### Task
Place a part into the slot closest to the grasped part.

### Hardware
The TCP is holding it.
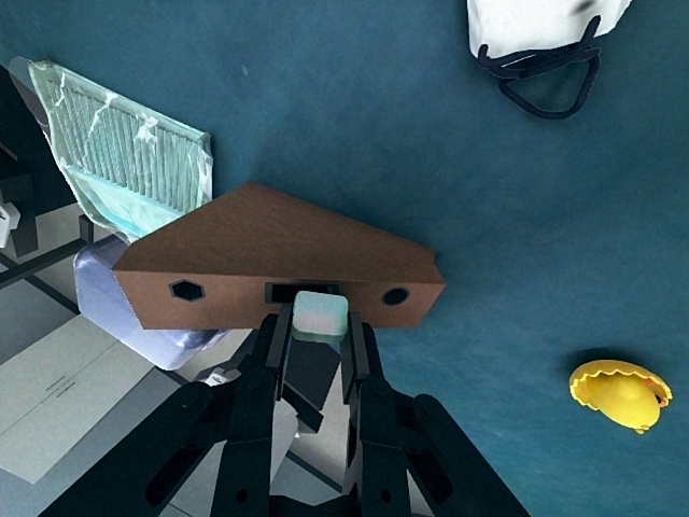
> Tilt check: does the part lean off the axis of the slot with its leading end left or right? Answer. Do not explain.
Right
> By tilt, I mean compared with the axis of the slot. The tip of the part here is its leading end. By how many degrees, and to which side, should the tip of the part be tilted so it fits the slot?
8° to the left
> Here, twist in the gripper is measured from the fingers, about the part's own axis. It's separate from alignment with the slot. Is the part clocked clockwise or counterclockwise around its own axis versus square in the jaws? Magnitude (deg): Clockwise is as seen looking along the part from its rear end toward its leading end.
Clockwise, 2 degrees
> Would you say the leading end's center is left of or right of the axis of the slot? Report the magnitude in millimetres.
Right, 9.8 mm
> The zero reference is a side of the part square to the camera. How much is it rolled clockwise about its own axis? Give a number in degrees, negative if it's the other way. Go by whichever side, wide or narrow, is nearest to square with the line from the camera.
+6
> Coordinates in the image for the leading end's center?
(321, 298)
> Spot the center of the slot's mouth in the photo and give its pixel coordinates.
(302, 294)
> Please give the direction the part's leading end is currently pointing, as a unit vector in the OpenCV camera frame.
[0.01, -0.73, 0.68]
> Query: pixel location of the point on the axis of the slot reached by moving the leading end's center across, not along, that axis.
(302, 299)
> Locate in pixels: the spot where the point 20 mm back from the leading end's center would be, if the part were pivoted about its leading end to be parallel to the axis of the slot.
(324, 332)
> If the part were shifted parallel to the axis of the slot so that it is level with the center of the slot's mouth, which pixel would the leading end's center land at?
(320, 293)
